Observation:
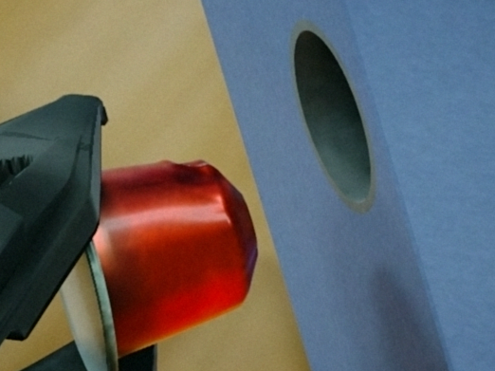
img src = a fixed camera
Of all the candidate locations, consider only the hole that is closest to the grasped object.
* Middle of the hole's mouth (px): (331, 116)
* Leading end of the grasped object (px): (246, 226)
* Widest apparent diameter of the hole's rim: 180 px
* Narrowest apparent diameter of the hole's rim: 54 px
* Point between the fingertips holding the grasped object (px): (114, 214)
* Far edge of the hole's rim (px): (307, 126)
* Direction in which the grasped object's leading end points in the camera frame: [0.95, -0.25, 0.17]
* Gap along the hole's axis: 19.6 mm
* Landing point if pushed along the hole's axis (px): (365, 185)
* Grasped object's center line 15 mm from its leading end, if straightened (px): (155, 257)

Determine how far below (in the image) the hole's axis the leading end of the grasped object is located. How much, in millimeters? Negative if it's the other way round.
11.5

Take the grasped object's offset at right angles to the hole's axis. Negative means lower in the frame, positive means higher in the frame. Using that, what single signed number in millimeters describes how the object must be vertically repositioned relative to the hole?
+11.5 mm

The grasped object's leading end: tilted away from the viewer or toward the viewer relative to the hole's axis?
Toward

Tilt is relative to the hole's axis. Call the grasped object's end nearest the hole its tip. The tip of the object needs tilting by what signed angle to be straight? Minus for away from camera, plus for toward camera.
-4°

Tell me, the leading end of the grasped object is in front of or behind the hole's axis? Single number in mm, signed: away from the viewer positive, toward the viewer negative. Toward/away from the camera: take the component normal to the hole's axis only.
-4.8

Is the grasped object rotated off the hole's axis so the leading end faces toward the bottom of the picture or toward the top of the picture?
Down
